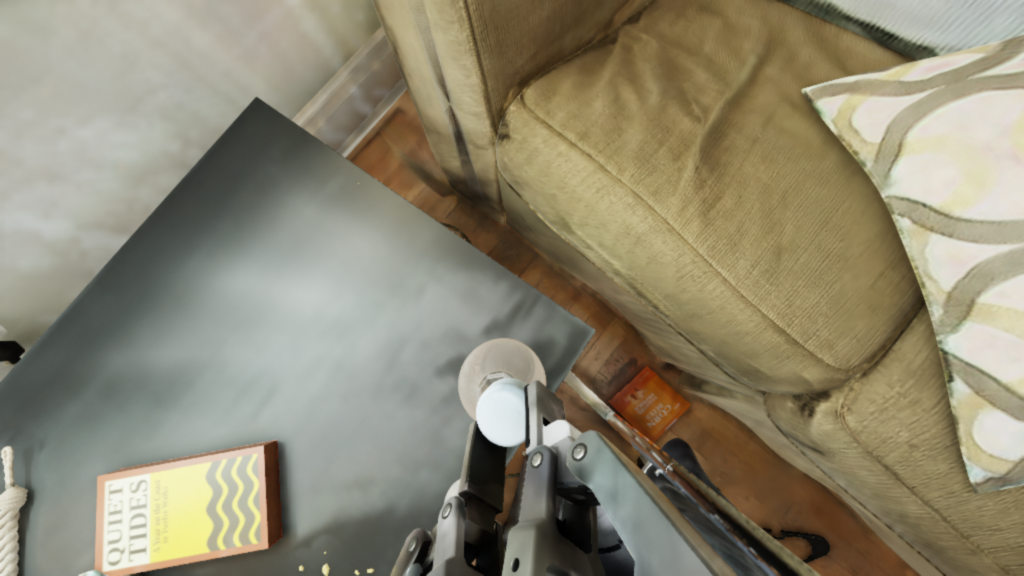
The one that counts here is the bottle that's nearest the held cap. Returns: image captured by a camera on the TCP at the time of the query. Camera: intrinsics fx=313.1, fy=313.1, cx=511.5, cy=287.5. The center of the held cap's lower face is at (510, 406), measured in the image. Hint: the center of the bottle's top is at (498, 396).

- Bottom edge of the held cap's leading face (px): (510, 436)
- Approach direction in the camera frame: [0.02, 0.15, 0.99]
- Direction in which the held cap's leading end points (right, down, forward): [0.18, 0.04, 0.98]
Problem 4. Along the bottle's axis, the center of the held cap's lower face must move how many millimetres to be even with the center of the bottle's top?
Unclear when looking along the axis: about 2 to 22 mm. A side view would help.
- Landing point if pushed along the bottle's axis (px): (510, 402)
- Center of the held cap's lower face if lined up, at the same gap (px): (496, 400)
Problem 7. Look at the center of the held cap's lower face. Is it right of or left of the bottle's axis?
Right
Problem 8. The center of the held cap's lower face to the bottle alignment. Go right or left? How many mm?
7.0 mm left
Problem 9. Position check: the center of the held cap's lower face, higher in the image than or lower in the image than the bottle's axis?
Lower
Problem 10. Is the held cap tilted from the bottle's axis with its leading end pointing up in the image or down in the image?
Up
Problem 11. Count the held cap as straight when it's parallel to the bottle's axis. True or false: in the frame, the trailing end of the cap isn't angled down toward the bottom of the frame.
False
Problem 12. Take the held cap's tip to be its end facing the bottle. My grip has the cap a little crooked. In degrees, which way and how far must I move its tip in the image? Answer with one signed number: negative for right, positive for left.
9.0°
